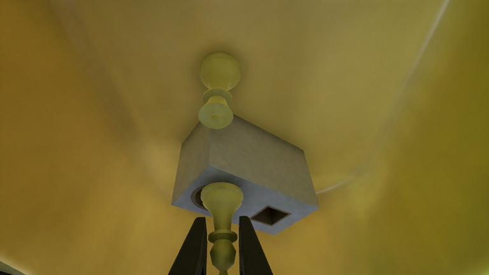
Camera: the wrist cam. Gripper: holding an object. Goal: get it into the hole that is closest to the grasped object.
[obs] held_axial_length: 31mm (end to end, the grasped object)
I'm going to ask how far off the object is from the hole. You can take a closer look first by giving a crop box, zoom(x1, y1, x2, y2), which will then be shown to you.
zoom(110, 95, 290, 275)
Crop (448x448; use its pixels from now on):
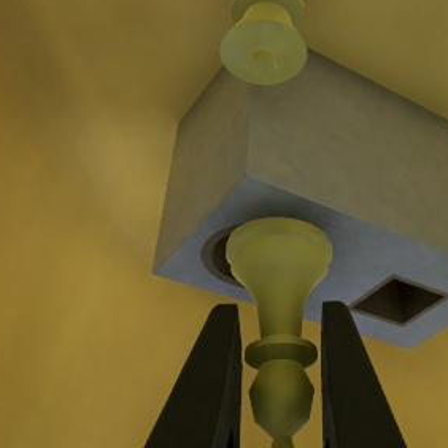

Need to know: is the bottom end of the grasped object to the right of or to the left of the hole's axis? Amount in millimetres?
2 mm right

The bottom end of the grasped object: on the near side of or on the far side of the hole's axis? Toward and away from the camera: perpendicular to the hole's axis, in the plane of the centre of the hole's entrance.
near side

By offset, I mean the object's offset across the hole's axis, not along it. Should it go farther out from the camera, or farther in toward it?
Farther out from the camera, 8 mm.

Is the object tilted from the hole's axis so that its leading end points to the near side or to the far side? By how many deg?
1° to the near side

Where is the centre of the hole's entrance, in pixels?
(266, 258)

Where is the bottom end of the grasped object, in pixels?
(279, 245)

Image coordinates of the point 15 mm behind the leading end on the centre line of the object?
(278, 336)

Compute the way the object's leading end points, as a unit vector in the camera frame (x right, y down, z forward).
[-0.05, -0.71, 0.71]

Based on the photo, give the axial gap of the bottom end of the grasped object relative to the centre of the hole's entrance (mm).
3

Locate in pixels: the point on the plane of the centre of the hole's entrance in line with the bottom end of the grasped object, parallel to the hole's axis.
(280, 231)

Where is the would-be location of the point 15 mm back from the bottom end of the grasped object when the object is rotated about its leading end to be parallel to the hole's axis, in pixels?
(278, 335)

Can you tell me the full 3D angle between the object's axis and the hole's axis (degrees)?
1
